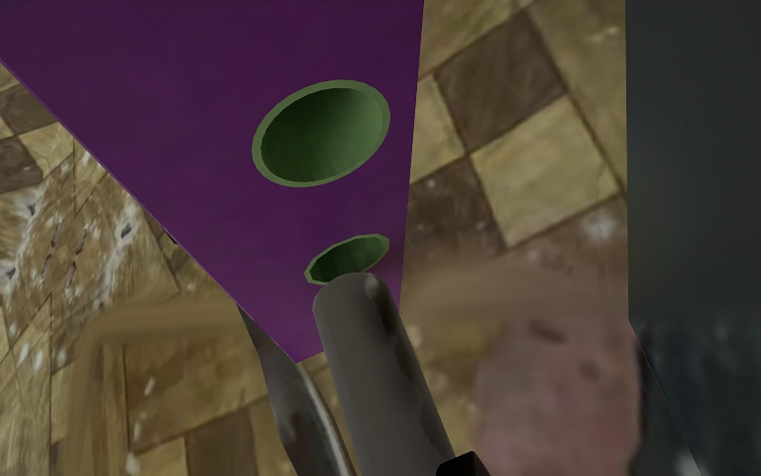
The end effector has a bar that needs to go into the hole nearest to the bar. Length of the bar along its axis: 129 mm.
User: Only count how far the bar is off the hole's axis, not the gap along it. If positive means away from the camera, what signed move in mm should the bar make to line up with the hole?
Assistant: -2.3 mm
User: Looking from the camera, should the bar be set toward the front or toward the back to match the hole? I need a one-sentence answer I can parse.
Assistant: It should be set toward the front.
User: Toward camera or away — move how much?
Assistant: 2.3 mm toward the camera.
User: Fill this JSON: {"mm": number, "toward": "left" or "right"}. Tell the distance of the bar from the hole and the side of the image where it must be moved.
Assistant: {"mm": 2.9, "toward": "right"}
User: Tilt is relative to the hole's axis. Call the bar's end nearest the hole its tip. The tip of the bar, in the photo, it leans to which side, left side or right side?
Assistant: right
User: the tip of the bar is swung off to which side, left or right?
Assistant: right
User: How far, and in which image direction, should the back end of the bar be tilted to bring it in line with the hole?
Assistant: 4° to the right
